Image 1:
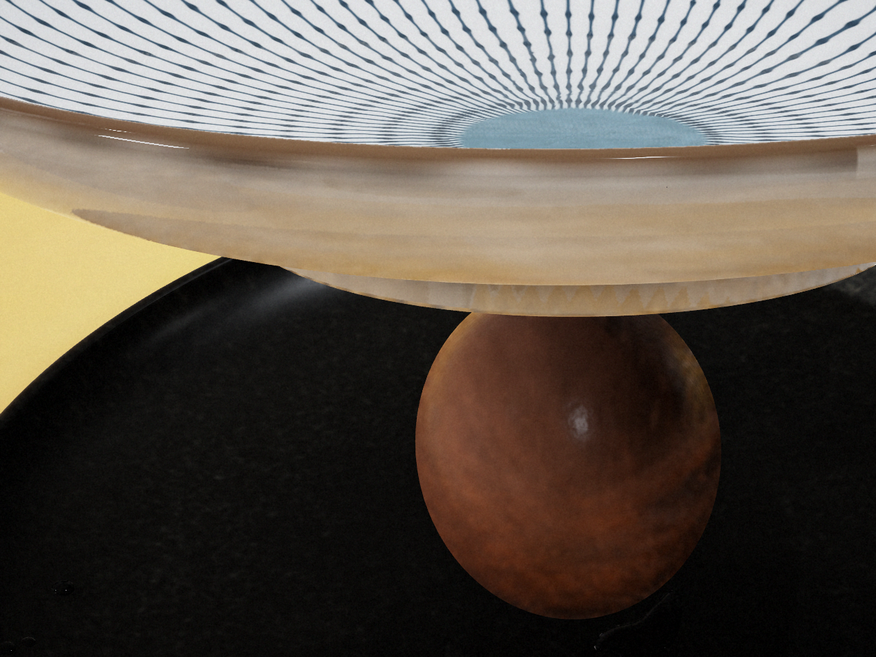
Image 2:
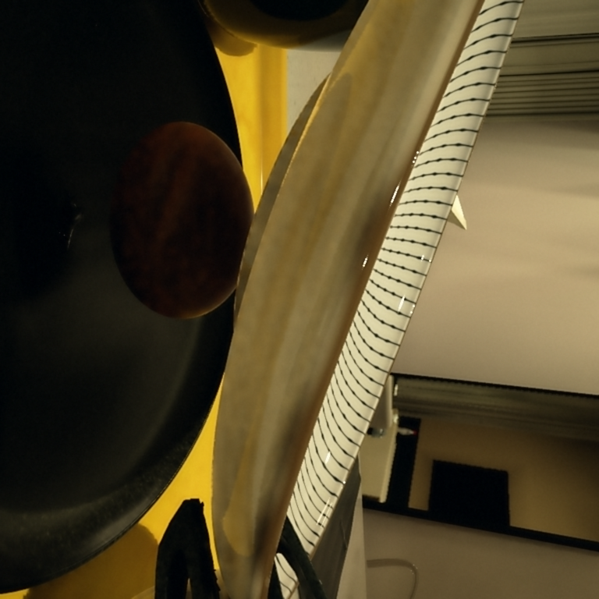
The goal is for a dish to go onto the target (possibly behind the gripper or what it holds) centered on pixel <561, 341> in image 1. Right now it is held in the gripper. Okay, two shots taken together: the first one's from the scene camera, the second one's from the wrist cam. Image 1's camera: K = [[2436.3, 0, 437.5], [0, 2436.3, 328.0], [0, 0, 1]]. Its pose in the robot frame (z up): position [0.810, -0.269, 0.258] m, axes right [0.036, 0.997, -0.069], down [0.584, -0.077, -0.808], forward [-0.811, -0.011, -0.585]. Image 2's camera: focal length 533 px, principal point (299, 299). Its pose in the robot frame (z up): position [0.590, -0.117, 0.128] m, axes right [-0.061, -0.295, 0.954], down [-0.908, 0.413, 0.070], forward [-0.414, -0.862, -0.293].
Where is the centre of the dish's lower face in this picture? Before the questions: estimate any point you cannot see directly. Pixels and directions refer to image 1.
(571, 210)
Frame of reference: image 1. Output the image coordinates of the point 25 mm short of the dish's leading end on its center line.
(575, 19)
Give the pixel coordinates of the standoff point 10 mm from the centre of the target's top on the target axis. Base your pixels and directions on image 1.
(558, 279)
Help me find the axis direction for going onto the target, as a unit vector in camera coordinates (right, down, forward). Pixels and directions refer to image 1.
[0.07, 0.81, 0.59]
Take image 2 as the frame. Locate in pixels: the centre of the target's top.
(244, 218)
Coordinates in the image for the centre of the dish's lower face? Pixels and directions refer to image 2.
(310, 222)
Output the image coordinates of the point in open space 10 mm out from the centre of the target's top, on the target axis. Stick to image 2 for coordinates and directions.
(276, 218)
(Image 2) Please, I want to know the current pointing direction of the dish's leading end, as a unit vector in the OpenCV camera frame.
[-0.91, -0.35, 0.24]
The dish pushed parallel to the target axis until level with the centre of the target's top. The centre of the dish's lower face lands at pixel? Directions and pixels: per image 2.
(241, 220)
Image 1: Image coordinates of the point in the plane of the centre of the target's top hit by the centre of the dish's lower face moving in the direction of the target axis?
(576, 339)
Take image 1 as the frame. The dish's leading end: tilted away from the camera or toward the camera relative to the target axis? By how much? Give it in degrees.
toward, 16.2°
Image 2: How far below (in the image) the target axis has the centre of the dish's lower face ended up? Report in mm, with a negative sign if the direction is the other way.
0.7
